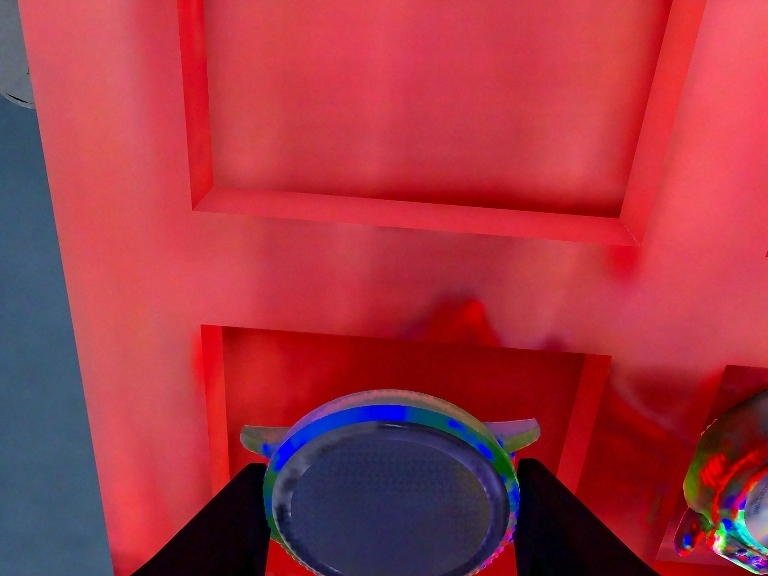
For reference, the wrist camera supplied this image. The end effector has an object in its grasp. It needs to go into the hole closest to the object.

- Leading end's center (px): (391, 468)
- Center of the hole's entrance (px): (393, 474)
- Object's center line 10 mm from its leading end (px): (390, 511)
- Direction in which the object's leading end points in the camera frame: [0.04, -0.47, 0.88]
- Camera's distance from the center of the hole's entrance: 12.5 cm
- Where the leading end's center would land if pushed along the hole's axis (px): (392, 460)
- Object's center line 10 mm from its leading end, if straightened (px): (390, 510)

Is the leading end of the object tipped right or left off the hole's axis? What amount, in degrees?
0 degrees

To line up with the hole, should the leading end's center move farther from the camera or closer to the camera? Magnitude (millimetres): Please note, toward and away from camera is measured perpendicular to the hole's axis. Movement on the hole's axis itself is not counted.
Farther, 3.3 mm

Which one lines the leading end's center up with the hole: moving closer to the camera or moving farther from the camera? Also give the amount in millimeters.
Farther, 3.3 mm

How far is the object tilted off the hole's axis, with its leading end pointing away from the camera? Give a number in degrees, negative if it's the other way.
-1
